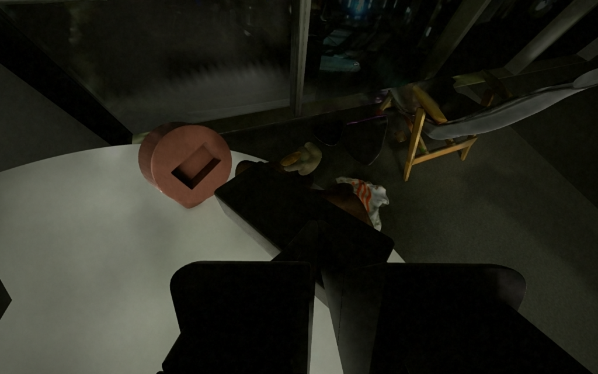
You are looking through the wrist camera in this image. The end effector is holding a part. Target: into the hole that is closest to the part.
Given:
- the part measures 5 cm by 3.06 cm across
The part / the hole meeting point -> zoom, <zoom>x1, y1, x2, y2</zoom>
<zoom>120, 60, 380, 320</zoom>
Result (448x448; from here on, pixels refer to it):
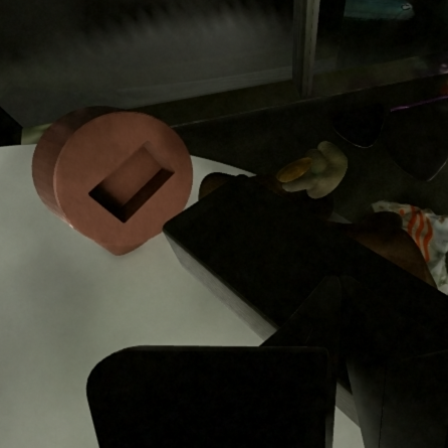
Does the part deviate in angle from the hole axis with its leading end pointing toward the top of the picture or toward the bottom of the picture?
Up
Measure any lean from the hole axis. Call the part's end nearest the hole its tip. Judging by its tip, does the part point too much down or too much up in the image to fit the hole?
up
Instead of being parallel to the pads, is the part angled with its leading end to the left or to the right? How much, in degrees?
50.9° left
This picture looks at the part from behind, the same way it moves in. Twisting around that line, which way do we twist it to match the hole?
Counterclockwise.
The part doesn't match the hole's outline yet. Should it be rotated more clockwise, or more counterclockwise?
It should be rotated more counterclockwise.
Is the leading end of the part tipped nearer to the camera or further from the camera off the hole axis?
Nearer
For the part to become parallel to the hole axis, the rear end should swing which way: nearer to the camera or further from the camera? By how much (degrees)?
5.1° nearer
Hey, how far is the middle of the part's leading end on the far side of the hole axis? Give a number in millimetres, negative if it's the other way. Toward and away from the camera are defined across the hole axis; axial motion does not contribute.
-6
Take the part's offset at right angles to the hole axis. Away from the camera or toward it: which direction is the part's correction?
Away from the camera.
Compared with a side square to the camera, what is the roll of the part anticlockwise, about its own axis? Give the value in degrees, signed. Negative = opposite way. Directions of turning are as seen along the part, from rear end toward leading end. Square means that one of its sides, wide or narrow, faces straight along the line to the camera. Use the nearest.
-23.4
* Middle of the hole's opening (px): (136, 181)
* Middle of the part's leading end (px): (210, 217)
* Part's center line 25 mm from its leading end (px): (242, 241)
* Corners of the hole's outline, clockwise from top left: (87, 193), (148, 139), (175, 172), (124, 224)
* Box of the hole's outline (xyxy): [87, 139, 175, 224]
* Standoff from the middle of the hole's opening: 84 mm
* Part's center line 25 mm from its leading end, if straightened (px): (244, 232)
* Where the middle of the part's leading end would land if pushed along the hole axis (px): (126, 180)
